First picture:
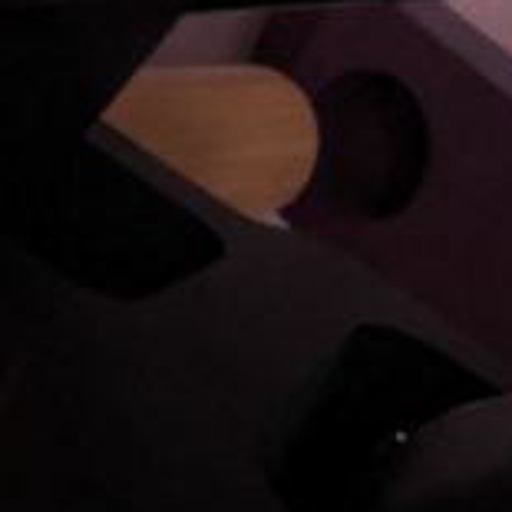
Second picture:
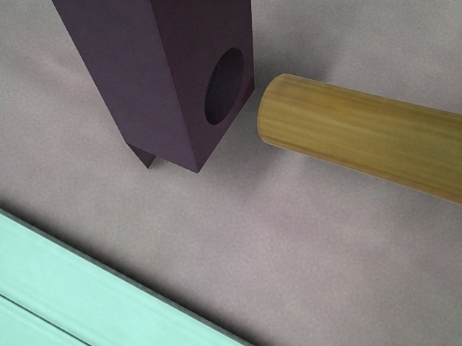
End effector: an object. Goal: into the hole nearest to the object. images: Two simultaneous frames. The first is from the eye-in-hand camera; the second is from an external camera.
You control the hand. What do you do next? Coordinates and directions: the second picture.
Tilt the object's rear end 3.6° down in the image and 11.8° farther from the camera, pivoting on its leading end. Move the object 1.3 mm up in the image and 14.8 mm closer to the camera. Then guide it straight in.
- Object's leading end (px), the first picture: [252, 139]
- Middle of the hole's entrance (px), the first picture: [363, 144]
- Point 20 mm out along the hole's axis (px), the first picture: [308, 144]
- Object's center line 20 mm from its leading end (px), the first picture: [207, 146]
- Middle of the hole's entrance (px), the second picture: [225, 87]
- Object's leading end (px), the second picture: [274, 108]
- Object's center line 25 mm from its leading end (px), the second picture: [335, 125]
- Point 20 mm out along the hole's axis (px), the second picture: [275, 105]
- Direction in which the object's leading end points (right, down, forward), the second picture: [-0.80, -0.32, 0.51]
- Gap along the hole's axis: 15.8 mm
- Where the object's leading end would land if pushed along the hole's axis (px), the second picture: [238, 95]
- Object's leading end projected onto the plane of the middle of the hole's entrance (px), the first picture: [298, 139]
